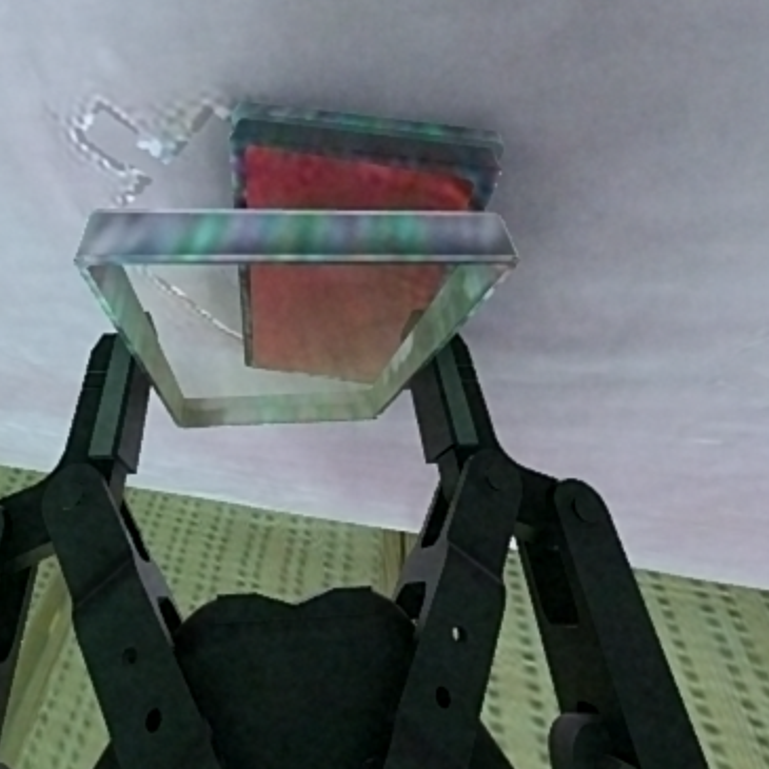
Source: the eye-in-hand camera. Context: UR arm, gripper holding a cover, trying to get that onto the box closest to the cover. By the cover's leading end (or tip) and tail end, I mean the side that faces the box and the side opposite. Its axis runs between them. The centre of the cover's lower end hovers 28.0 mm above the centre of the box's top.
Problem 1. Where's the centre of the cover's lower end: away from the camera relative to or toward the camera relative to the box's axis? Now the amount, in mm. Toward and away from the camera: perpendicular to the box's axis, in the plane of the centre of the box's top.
toward, 9.0 mm
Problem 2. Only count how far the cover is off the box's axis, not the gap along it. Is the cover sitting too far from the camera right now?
No
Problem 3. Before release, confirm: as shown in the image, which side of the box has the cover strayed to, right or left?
Left
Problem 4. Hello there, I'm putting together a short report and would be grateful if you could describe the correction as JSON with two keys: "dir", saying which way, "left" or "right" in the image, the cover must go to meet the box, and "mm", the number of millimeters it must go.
{"dir": "right", "mm": 14.6}
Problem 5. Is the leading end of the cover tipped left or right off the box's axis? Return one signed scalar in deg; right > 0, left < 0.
-13
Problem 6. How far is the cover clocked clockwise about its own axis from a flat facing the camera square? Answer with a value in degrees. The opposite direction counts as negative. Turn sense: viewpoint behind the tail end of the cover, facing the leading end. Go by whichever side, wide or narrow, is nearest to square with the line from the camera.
+4
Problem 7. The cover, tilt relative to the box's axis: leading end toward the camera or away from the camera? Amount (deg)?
toward, 12°
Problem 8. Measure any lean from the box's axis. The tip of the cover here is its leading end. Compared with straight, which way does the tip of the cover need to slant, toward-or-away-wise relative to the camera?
Away from the camera
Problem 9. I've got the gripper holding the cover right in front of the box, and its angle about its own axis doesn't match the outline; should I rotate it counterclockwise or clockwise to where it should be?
Rotate it 3° counterclockwise.
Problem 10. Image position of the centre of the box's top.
(339, 293)
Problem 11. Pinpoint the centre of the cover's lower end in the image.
(286, 338)
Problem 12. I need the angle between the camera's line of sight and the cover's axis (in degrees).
69°
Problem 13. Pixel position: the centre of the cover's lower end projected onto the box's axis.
(330, 364)
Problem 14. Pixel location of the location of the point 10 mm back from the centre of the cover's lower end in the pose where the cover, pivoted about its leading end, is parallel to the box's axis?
(279, 369)
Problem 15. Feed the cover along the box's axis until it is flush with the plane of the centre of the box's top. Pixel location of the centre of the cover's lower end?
(301, 269)
